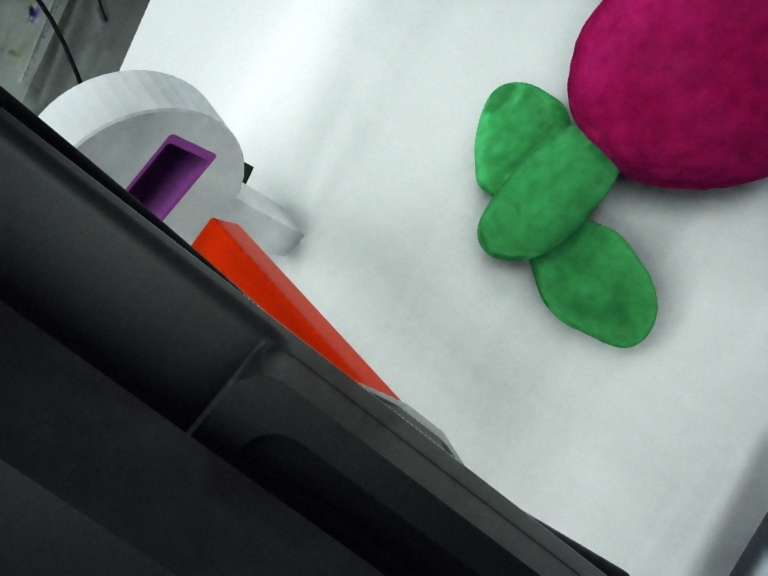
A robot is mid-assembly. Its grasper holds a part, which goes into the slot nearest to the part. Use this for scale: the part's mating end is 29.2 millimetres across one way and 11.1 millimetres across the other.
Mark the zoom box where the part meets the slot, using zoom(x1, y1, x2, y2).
zoom(40, 80, 290, 330)
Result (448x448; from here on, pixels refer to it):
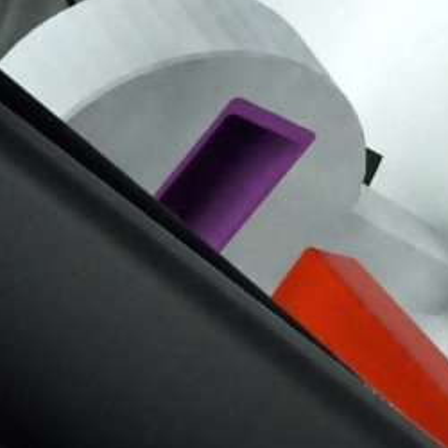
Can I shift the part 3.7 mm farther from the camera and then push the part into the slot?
No. That move goes the wrong way. Tilt the part's rear end 7° left and 2° closer to the camera, pivoting on its leading end. Move the part 3.7 mm closer to the camera. Then push it straight in.
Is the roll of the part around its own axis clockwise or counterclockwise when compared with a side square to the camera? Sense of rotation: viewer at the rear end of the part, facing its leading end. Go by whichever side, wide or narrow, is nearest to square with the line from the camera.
Counterclockwise
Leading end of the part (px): [274, 326]
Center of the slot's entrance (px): [201, 208]
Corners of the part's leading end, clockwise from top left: [305, 242], [356, 255], [247, 403], [192, 399]
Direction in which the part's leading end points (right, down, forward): [-0.66, -0.66, 0.36]
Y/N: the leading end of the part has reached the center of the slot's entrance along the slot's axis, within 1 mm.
No
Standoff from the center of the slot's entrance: 22.9 mm
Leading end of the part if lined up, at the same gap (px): [267, 313]
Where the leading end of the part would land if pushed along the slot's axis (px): [210, 223]
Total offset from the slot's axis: 3.7 mm
